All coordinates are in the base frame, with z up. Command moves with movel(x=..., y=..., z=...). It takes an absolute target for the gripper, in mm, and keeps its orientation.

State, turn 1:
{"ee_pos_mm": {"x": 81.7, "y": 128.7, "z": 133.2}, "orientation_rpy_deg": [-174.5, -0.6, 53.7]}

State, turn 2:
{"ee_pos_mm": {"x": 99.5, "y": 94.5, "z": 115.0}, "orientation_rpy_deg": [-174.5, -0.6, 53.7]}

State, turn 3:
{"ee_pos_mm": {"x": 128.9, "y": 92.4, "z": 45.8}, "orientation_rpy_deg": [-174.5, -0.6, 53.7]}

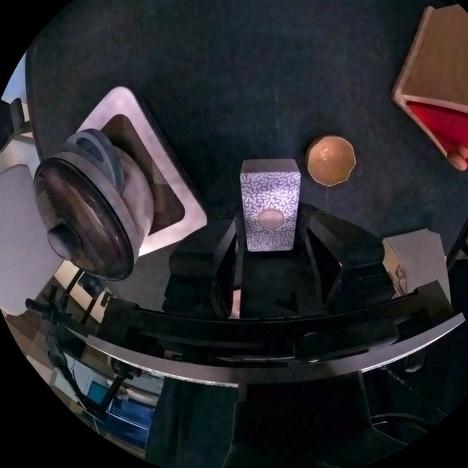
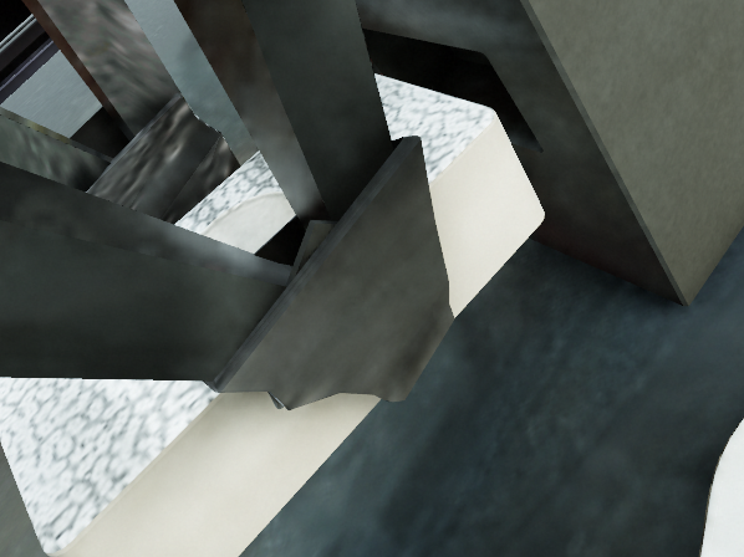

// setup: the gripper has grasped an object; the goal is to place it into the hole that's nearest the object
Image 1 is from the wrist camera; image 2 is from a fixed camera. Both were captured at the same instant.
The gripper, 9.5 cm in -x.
movel(x=33.9, y=92.4, z=45.8)
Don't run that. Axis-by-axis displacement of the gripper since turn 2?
{"x": 29.4, "y": -2.1, "z": -69.2}
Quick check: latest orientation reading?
[-174.5, -0.6, 53.7]
